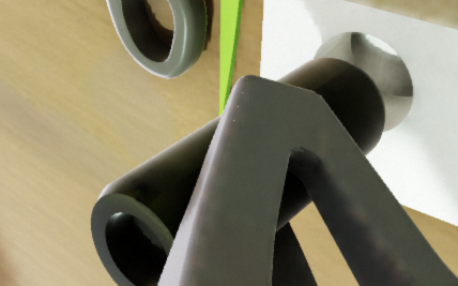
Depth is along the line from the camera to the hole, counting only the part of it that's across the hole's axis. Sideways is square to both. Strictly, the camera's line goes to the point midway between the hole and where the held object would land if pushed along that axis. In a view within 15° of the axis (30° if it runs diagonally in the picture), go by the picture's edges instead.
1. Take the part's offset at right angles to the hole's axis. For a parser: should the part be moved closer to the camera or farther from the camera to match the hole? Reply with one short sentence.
It should be moved farther from the camera.

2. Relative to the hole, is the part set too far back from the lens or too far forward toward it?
Too far forward toward the lens, 1.6 mm.

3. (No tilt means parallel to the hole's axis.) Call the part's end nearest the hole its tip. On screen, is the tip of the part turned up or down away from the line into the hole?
down
